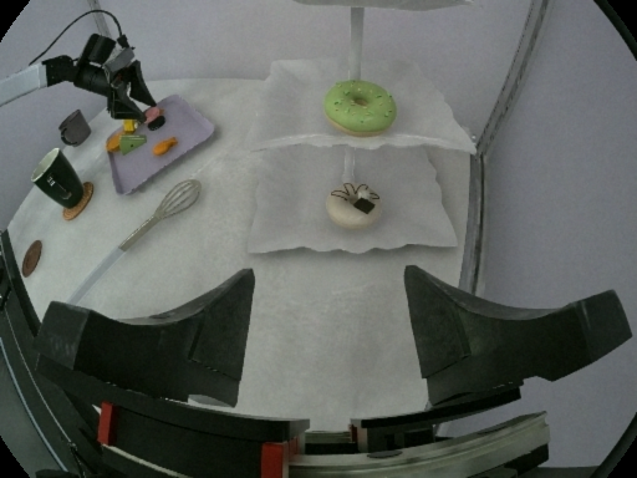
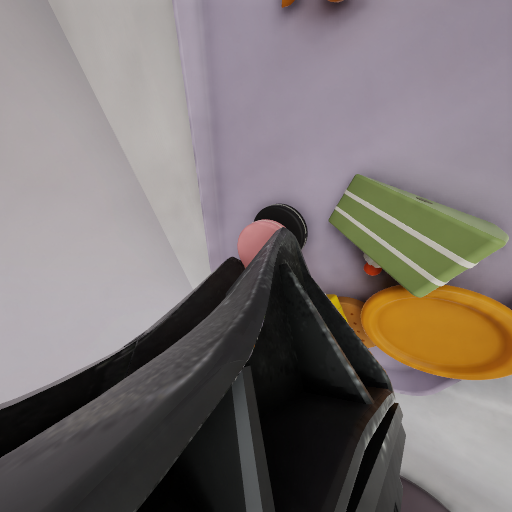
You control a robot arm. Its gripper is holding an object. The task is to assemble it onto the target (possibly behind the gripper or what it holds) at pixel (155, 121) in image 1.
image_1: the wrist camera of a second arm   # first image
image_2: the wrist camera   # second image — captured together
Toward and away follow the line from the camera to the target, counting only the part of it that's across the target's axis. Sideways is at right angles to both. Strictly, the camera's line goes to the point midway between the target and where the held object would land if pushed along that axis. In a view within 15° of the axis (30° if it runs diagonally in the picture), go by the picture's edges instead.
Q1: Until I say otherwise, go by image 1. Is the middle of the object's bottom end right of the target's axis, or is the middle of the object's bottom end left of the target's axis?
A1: left

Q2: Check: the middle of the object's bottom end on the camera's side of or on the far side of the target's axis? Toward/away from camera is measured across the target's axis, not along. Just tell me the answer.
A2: far side

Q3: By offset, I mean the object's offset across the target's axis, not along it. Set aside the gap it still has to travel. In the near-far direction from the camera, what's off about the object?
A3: It's too far from the camera.

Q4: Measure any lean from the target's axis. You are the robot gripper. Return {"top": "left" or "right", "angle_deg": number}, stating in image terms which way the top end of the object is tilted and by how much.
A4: {"top": "left", "angle_deg": 5}
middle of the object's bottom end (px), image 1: (151, 116)
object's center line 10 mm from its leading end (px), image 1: (149, 113)
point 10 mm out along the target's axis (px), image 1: (153, 117)
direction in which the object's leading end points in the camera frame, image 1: [0.05, 0.39, 0.92]
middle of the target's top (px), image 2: (275, 235)
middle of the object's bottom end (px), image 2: (268, 248)
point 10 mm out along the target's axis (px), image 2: (268, 239)
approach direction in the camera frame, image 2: [0.57, -0.44, 0.70]
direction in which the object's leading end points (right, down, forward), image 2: [0.48, -0.39, 0.78]
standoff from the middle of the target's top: 14 mm
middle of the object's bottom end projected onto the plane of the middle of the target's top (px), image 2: (277, 241)
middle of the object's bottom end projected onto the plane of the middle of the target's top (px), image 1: (154, 121)

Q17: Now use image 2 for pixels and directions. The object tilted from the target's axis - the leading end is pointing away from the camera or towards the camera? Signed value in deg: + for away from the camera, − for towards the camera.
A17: 7

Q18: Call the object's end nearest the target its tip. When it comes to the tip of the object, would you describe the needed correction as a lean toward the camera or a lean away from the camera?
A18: Toward
